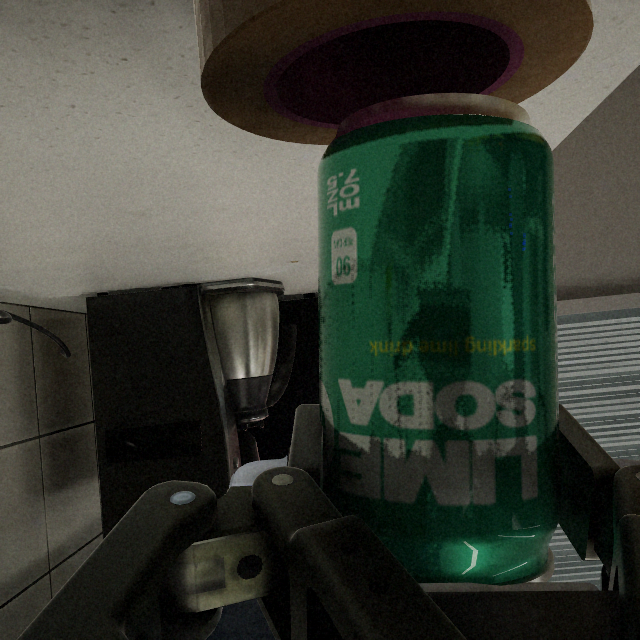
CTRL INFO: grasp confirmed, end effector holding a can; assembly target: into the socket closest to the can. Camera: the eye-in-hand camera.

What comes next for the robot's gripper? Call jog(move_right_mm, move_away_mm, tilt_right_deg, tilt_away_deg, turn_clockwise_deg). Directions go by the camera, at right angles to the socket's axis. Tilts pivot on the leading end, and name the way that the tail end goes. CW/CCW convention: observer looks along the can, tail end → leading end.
jog(-8.6, 0.3, 5, -1, 0)
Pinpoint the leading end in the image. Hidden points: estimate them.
(430, 127)
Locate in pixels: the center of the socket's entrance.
(390, 82)
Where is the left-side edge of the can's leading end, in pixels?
(337, 134)
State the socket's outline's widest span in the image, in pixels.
236 px
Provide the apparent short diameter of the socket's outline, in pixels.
98 px
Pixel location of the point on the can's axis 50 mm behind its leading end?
(433, 328)
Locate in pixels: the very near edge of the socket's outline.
(380, 25)
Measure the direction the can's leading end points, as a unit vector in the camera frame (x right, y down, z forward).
[-0.01, -1.00, 0.02]
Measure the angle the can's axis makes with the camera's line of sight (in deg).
71.9°
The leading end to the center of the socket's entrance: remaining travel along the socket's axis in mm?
13.5 mm
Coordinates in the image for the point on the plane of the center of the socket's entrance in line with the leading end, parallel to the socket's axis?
(425, 75)
